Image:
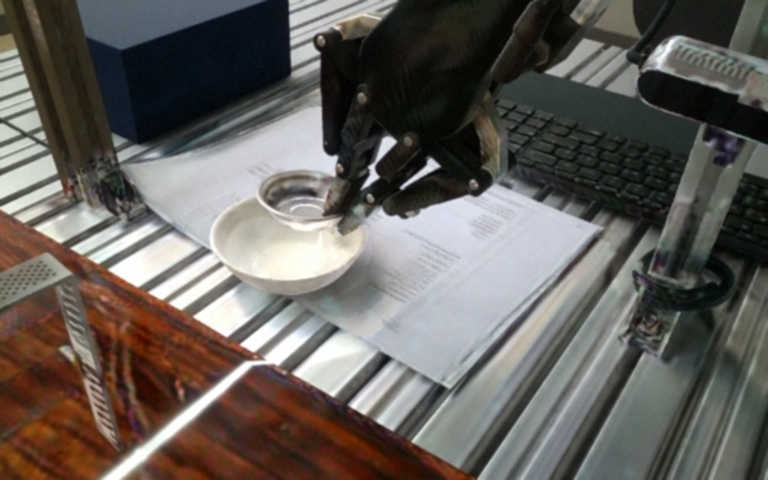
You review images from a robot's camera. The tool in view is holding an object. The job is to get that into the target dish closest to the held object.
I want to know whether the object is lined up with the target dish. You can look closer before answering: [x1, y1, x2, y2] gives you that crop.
[120, 70, 470, 420]
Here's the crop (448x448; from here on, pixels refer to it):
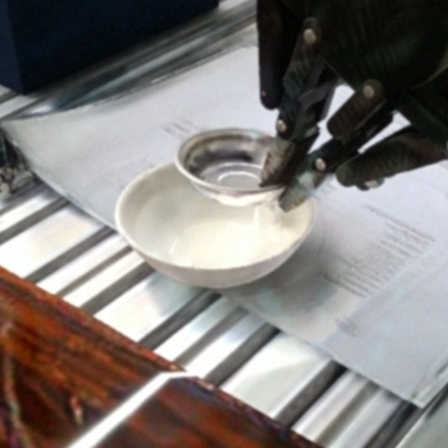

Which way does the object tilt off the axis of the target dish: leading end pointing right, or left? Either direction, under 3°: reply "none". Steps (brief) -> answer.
Leading end at [239, 184]
10 mm back along its center line: [240, 166]
If it were straight, that would be at [239, 167]
The difference has a component of 1.4 px right
At about 2.04 px/mm, that's 1.4 / 2.04 = 0.7 mm
Its upper end leans asin(0.7 / 10) = 4° that way, so its leading end points left
Answer: Left

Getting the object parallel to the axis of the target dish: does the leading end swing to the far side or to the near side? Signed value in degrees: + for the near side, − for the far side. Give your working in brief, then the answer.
Leading end at [239, 184]
10 mm back along its center line: [240, 166]
If it were straight, that would be at [239, 167]
The difference has a component of 0.7 px to the far side
At about 1.12 px/mm, that's 0.7 / 1.12 = 0.6 mm
Its upper end leans asin(0.6 / 10) = 3° that way, so its leading end points to the near side
Answer: -3

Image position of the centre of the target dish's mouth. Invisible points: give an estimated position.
[216, 207]

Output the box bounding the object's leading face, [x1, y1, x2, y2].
[192, 161, 286, 209]

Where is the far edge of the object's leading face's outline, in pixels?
[238, 161]

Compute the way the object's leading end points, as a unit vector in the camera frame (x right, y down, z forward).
[-0.11, 0.84, 0.53]

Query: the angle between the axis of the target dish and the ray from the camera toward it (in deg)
54

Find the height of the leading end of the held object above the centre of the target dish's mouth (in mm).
14.3

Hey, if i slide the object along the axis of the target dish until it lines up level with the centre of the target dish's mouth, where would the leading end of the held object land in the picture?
[240, 207]

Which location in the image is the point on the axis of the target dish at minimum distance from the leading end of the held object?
[215, 184]
